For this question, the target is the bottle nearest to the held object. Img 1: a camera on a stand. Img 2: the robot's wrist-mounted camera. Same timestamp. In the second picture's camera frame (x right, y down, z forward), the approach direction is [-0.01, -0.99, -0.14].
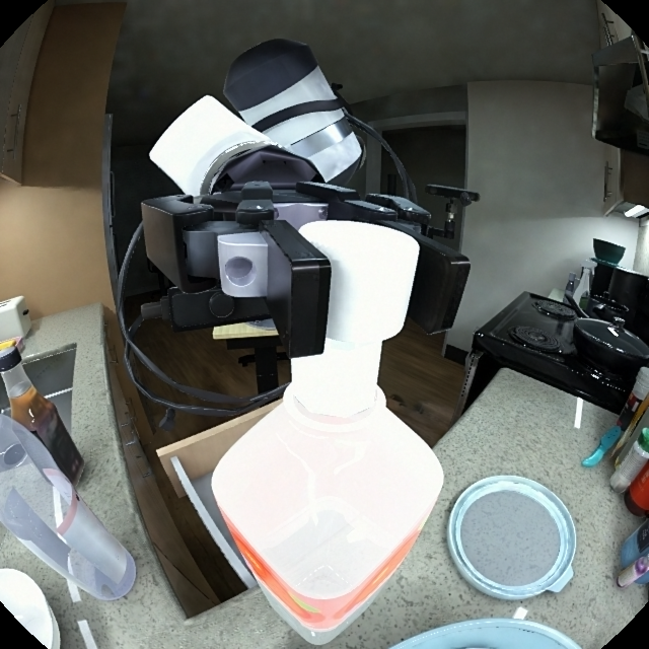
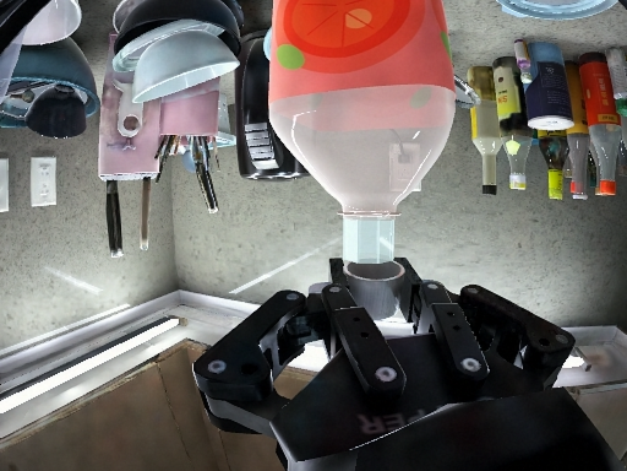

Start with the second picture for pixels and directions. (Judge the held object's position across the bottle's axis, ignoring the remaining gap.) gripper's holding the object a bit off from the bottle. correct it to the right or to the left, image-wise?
to the left
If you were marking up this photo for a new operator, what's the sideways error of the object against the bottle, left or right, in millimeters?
Right, 3 mm
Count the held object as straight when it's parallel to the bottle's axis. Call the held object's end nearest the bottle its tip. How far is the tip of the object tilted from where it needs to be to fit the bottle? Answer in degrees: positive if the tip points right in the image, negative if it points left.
+2°
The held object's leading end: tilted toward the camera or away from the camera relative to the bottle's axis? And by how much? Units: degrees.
Toward, 9 degrees
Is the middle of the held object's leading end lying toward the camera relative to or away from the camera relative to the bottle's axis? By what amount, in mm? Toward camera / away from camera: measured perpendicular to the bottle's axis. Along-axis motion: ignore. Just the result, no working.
0 mm
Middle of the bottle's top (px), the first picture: (338, 331)
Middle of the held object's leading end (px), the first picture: (347, 312)
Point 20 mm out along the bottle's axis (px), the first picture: (341, 262)
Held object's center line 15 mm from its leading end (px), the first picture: (354, 263)
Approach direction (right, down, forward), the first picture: [-0.03, 0.92, 0.38]
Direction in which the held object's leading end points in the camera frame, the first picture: [-0.08, 0.86, 0.51]
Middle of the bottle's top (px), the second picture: (368, 257)
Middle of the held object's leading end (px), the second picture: (374, 267)
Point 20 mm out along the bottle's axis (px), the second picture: (366, 294)
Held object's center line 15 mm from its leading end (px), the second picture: (372, 293)
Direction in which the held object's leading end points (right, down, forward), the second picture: [-0.01, -0.96, -0.29]
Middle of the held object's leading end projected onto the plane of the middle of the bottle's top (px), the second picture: (374, 258)
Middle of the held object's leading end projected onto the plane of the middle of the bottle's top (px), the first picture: (346, 329)
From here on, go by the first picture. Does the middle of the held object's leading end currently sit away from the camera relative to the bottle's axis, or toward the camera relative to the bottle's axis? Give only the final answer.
Away
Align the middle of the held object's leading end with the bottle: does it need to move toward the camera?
Yes
